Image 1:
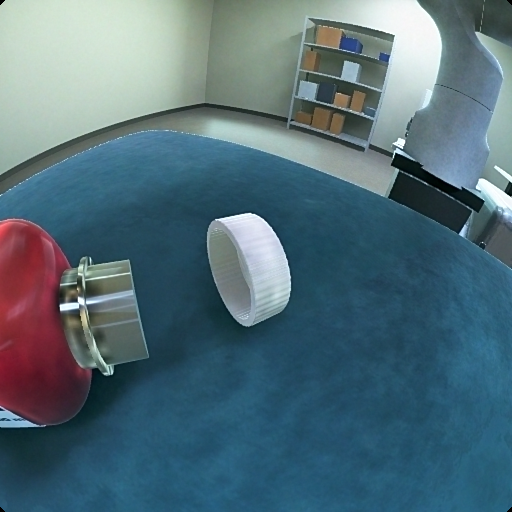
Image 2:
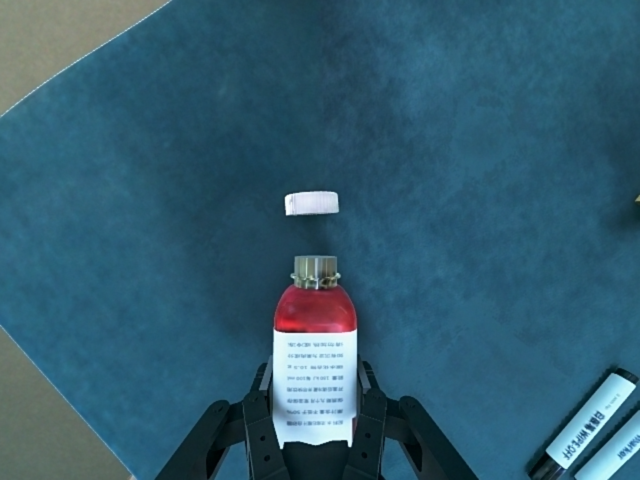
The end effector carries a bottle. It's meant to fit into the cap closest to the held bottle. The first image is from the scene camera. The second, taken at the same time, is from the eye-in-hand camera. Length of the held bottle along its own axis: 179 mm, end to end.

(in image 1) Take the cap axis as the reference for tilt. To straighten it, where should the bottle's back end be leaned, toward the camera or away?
It should be leaned away from the camera.
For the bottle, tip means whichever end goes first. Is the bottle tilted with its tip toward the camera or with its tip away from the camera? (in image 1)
It's tilted 3° with its tip away from the camera.
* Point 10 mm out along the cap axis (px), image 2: (313, 226)
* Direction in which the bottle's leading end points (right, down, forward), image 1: [0.87, -0.14, 0.47]
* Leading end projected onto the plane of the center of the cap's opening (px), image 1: (227, 279)
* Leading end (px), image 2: (315, 256)
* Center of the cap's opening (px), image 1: (227, 274)
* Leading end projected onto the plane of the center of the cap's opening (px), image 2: (313, 213)
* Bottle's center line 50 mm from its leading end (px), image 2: (315, 320)
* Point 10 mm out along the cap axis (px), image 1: (201, 283)
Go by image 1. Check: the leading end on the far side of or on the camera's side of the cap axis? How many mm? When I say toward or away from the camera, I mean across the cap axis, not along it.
Far side, 1.3 mm
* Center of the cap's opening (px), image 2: (312, 213)
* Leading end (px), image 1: (137, 308)
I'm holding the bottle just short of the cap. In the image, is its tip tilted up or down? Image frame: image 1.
Down
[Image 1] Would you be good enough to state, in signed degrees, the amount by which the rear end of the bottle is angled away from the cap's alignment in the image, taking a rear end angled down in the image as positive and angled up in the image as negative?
-7°
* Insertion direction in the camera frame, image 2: [-0.06, -0.99, -0.10]
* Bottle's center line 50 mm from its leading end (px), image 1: (9, 329)
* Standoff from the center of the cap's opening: 33.6 mm
